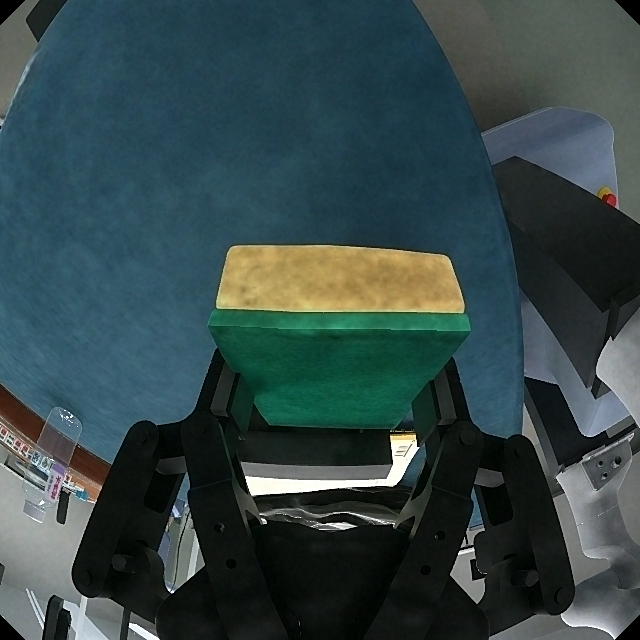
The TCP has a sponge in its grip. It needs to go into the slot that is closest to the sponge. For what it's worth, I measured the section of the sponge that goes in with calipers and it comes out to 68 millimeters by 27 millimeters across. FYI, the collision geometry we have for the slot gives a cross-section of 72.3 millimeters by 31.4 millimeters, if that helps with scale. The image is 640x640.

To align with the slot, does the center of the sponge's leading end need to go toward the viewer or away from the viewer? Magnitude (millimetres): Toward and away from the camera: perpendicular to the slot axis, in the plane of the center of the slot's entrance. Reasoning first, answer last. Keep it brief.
Leading end at (332, 405), slot at (296, 408)
Gap along the axis ≈ 4.9 mm
Pushed straight in, it lands at (332, 410)
Its miss has a component of 5.3 px toward the viewer
Scale that way ≈ 1.5 px/mm
Offset = 5.3 / 1.5 = 3.5 mm
Final answer: away, 3.5 mm

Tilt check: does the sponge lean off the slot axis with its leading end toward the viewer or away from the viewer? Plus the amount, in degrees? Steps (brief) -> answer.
Leading end at (332, 405)
50 mm back along its center line: (333, 367)
If it were straight, that would be at (331, 339)
The difference has a component of 25.0 px toward the viewer
At about 1.82 px/mm, that's 25.0 / 1.82 = 13.7 mm
Its rear end leans asin(13.7 / 50) = 16° that way, so its leading end points away from the viewer
Final answer: away, 16°

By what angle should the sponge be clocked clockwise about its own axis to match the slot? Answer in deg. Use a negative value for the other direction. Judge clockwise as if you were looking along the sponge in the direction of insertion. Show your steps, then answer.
Across its leading end, its midline runs from (270, 402) to (393, 406)
Matched to the slot, that would run from (270, 404) to (393, 405)
So it's rolled about 1° clockwise
Final answer: -1

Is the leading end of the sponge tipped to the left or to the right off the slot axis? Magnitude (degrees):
right, 1°

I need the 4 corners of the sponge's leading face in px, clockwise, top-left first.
(273, 381), (392, 384), (394, 429), (267, 425)

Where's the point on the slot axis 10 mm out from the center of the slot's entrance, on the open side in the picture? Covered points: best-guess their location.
(295, 398)
